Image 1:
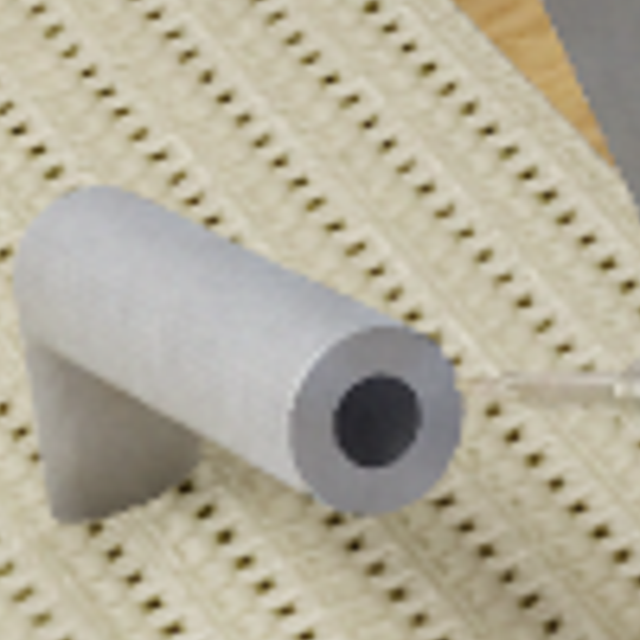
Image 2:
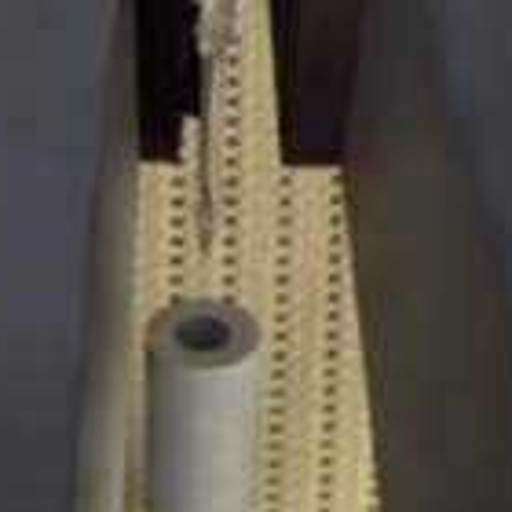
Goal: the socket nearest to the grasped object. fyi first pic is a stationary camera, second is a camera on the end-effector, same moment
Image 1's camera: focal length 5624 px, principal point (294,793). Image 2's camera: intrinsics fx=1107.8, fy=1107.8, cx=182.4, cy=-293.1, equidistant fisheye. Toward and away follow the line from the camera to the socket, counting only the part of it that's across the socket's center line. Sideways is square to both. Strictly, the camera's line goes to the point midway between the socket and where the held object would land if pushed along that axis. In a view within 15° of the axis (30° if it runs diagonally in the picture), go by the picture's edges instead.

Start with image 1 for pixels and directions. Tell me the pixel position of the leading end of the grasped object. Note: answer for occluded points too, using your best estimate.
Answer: (458,384)
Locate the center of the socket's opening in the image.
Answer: (377,421)
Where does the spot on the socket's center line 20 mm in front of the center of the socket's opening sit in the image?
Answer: (483,476)
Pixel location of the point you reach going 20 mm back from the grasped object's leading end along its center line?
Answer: (555,390)
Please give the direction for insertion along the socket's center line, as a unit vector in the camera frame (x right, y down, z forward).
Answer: [-0.41, -0.28, 0.87]
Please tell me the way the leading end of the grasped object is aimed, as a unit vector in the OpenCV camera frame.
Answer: [-0.34, -0.09, 0.94]
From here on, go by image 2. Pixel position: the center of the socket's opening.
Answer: (202,332)
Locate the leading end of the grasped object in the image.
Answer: (204,259)
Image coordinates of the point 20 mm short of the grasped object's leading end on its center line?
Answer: (208,150)
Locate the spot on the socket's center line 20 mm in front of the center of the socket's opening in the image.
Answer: (205,223)
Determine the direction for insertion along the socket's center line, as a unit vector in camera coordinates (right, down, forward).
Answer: [-0.01, 0.99, 0.17]
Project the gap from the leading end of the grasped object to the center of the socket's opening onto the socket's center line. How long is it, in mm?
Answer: 20.3 mm
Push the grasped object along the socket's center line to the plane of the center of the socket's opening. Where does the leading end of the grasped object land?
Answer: (201,371)
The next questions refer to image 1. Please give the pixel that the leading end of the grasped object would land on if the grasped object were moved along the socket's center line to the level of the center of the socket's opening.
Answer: (351,331)
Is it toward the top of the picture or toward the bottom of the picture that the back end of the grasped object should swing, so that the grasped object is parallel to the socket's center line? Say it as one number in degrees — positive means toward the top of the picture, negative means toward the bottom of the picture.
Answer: -8.2
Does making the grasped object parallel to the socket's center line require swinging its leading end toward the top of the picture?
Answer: Yes
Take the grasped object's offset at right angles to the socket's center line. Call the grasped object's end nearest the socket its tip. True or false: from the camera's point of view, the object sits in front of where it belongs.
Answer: True
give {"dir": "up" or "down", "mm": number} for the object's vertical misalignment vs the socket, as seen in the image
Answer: {"dir": "up", "mm": 5.6}
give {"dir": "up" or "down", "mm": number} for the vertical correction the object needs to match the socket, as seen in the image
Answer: {"dir": "down", "mm": 5.6}
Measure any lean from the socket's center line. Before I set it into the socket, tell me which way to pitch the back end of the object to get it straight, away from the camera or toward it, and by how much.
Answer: Away from the camera by 9.2°
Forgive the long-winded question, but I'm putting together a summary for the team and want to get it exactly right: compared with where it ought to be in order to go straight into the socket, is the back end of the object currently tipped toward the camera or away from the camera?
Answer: Toward
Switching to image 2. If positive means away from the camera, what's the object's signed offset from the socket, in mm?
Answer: -8.2 mm
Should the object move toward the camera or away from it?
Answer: away
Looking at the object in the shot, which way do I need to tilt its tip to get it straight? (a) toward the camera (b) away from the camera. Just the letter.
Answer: a
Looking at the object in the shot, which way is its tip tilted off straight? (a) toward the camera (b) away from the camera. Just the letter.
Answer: b
